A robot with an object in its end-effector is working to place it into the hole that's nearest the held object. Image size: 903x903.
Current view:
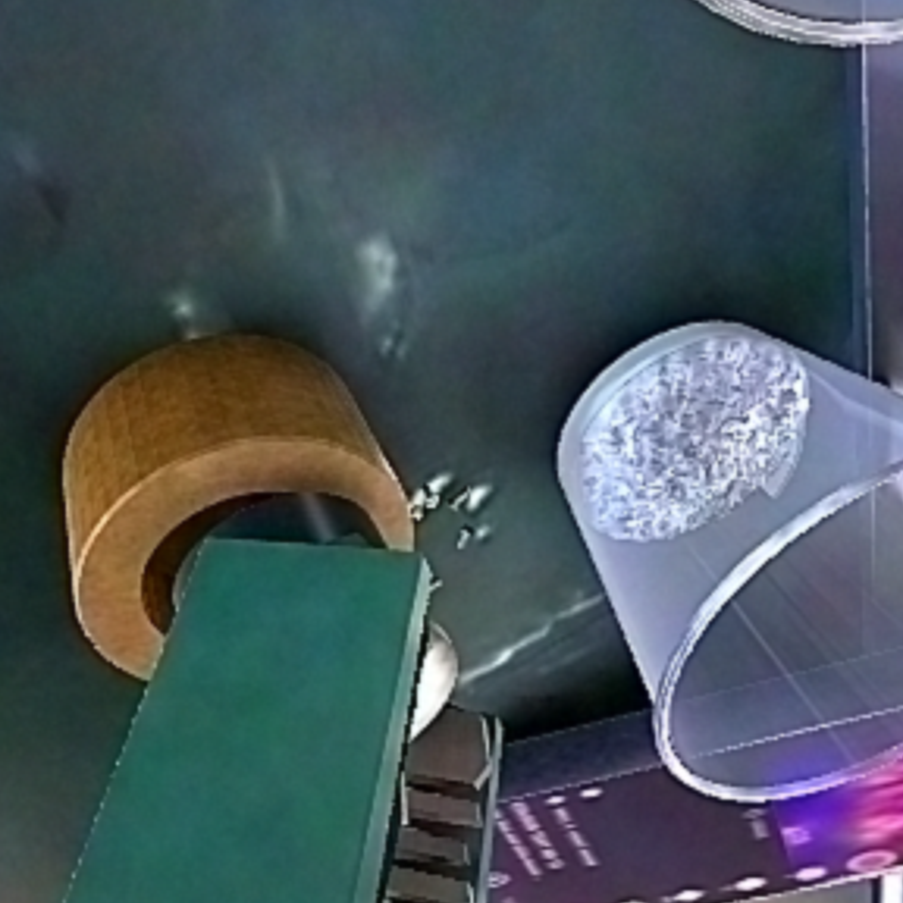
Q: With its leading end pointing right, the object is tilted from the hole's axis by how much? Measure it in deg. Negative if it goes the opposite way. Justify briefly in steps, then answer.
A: Leading end at (276, 566)
10 mm back along its center line: (302, 628)
If it were straight, that would be at (296, 626)
The difference has a component of 4.9 px right
At about 8.23 px/mm, that's 4.9 / 8.23 = 0.6 mm
Its rear end leans asin(0.6 / 10) = 3° that way, so its leading end points left
Answer: -3

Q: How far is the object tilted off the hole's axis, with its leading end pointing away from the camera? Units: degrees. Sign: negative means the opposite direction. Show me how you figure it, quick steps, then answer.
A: If it were straight, the object would be seen about 48° from end-on
It's seen about 53° from end-on
Its rear end leans 53 - 48 = 5° away from the camera, so its leading end points towards the camera
Answer: -5

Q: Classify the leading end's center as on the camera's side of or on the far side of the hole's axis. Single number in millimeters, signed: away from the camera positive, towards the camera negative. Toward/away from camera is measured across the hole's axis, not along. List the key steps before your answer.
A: Leading end at (276, 566), hole at (250, 576)
Gap along the axis ≈ 2.2 mm
Pushed straight in, it lands at (271, 553)
Its miss has a component of 14.7 px towards the camera
Scale that way ≈ 5.19 px/mm
Offset = 14.7 / 5.19 = 2.8 mm
Answer: -2.8

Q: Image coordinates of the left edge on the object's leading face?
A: (174, 605)

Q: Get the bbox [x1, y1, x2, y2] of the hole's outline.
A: [140, 491, 356, 652]

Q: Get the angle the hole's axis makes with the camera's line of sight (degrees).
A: 48°

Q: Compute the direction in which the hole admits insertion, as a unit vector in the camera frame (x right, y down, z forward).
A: [-0.22, -0.52, 0.83]

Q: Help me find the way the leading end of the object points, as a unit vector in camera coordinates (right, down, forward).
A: [-0.29, -0.57, 0.77]

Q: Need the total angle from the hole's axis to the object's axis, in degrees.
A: 6°

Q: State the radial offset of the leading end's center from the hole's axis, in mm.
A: 4.6 mm
